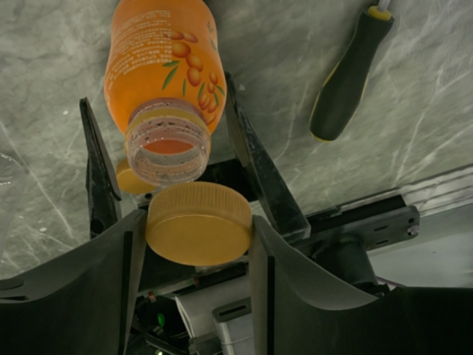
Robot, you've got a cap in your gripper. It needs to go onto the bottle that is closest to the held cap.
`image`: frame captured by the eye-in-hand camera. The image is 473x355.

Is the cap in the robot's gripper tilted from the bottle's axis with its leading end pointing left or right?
Right
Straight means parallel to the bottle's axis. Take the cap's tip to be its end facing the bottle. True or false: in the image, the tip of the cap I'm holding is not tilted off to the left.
True
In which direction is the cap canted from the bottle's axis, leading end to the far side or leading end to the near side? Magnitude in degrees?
Far side, 1 degree
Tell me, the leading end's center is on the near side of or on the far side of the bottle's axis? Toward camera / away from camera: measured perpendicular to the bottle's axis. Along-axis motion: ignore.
Near side
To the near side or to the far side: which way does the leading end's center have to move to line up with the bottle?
Far side
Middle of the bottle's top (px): (169, 164)
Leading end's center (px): (200, 214)
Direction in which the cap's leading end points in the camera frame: [0.00, -0.76, 0.65]
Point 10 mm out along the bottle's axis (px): (169, 181)
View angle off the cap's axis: 55 degrees
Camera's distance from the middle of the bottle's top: 16.9 cm
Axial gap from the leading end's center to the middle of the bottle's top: 31.3 mm
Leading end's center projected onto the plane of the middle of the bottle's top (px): (195, 155)
